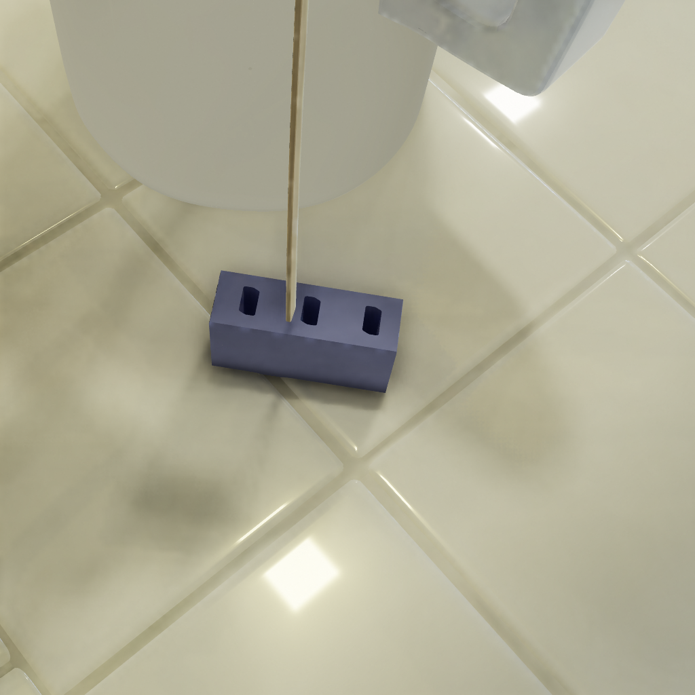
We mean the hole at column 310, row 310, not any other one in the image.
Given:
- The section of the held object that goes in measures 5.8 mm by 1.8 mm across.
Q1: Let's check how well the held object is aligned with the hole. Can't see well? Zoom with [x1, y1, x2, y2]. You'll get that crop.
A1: [230, 230, 360, 360]
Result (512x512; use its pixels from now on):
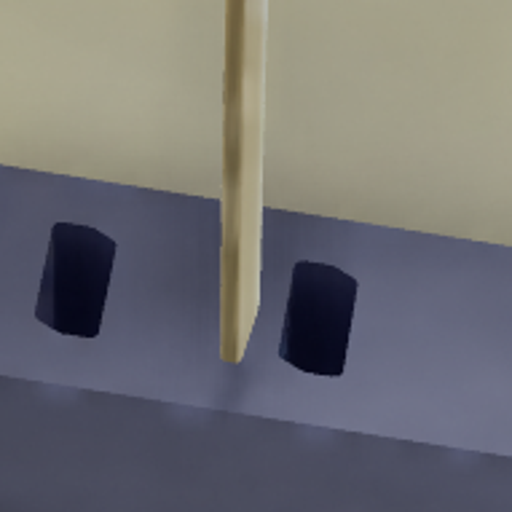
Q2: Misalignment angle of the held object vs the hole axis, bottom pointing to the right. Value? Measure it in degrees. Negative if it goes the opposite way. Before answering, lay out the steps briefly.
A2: Bottom at (240,332)
30 mm back along its center line: (254,75)
If it were straight, that would be at (258,84)
The difference has a component of 5.5 px to the left
At about 17.18 px/mm, that's 5.5 / 17.18 = 0.3 mm
Its top leans asin(0.3 / 30) = 1° that way, so its bottom points to the right
Final answer: 1
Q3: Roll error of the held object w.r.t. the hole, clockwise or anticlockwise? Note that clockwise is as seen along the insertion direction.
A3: Clockwise
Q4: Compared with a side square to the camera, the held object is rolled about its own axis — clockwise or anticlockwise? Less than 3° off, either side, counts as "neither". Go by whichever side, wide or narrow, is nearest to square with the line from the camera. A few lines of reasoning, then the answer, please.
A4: Across its bottom, its midline runs from (230,329) to (249,334)
Square to the camera, that would run from (230,331) to (250,332)
So it's rolled about 13° clockwise
Final answer: Clockwise
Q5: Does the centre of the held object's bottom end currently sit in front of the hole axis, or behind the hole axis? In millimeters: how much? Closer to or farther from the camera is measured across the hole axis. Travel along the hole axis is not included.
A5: 4.8 mm in front
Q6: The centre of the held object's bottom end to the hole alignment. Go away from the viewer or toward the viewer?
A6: Away
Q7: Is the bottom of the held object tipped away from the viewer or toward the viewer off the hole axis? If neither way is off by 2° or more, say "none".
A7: none
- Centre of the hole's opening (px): (318,318)
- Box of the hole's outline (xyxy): [278, 261, 357, 376]
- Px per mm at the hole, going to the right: 15.0
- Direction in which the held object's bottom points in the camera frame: [-0.08, 0.47, 0.88]
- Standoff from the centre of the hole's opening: 5.8 mm
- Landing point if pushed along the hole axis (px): (236,374)
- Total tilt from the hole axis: 1°
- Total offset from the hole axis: 7.0 mm
